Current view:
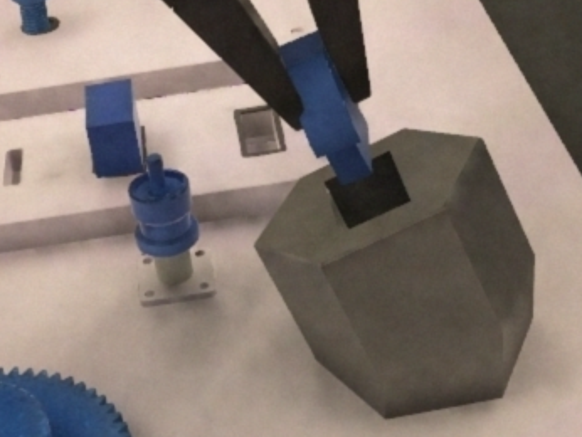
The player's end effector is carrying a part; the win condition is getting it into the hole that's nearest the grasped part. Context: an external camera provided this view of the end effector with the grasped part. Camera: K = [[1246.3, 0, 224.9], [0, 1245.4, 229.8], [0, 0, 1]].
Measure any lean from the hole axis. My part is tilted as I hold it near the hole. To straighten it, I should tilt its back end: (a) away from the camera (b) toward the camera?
a
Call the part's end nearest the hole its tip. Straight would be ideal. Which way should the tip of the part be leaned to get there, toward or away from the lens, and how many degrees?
Toward the lens, 10°
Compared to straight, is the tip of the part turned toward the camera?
No
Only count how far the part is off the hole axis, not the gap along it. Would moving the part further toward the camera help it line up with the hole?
Yes
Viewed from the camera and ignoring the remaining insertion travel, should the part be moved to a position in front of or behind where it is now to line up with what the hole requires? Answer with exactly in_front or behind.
in_front
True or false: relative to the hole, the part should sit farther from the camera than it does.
False
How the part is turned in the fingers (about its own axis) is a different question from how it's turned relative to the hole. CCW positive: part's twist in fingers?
-10°
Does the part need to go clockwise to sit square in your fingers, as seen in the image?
No
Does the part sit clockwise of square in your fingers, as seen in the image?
Yes
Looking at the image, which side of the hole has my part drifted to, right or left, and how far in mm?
Right, 1.4 mm
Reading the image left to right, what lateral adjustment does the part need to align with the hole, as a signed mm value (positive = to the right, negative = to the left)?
-1.4 mm
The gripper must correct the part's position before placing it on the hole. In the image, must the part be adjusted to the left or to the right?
To the left
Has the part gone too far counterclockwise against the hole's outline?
No
